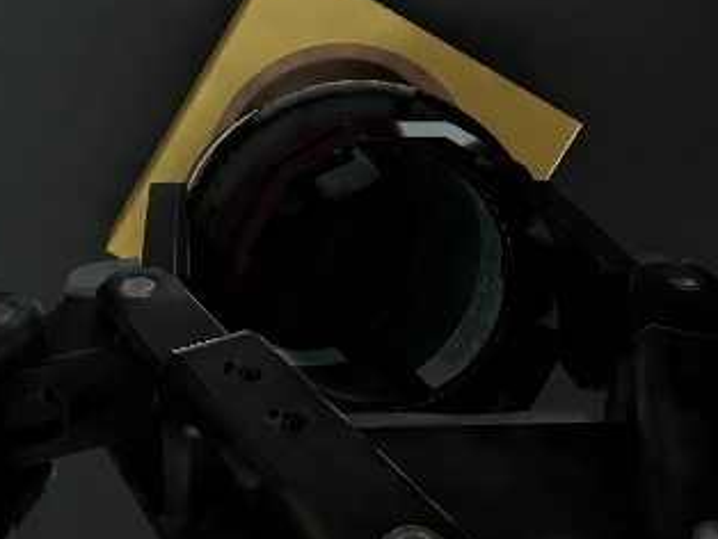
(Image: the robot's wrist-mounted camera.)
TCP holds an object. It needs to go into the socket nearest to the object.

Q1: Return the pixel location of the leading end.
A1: (294, 223)
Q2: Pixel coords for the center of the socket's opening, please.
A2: (340, 180)
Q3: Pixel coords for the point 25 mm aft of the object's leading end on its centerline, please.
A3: (308, 232)
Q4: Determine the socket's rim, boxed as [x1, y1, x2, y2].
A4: [218, 57, 461, 298]
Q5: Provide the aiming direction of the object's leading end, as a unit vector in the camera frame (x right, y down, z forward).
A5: [-0.01, 0.01, 1.00]
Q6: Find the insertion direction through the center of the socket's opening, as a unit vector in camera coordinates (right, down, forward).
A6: [-0.02, -0.14, 0.99]
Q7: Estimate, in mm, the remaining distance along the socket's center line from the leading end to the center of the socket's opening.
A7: Unclear when looking along the axis: roughly 0 to 15 mm. A side view would settle it.
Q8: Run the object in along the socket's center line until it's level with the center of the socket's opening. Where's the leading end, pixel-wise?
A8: (291, 219)
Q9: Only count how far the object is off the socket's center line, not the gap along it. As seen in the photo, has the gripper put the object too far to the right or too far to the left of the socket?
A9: It has put it too far to the left.
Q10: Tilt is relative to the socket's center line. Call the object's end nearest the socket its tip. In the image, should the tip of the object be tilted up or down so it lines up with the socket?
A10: up
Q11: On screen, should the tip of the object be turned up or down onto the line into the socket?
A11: up
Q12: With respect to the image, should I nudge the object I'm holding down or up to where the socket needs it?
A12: up
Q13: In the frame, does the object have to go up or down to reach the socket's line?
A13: It has to go up in the frame.
